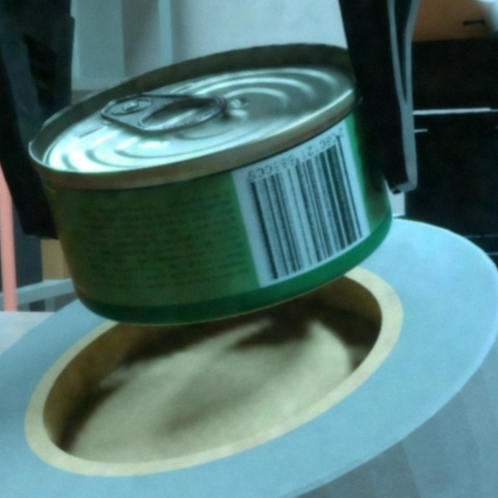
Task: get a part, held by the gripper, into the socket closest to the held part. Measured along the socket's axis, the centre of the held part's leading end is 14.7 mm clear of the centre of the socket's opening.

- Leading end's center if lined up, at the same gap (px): (185, 299)
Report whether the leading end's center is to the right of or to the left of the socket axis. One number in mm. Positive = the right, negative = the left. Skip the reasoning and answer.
13.0
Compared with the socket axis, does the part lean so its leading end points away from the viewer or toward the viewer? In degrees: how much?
1° toward
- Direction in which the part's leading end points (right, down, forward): [0.27, 0.91, 0.31]
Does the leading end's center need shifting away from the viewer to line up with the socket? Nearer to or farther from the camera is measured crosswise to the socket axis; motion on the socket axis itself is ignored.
No
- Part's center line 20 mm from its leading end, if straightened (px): (202, 174)
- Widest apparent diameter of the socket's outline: 358 px
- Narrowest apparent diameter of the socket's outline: 159 px
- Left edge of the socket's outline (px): (39, 418)
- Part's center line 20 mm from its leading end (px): (210, 171)
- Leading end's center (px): (231, 252)
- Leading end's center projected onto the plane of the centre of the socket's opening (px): (252, 309)
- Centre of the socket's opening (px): (207, 357)
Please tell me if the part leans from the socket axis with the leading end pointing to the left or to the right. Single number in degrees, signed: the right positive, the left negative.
-5
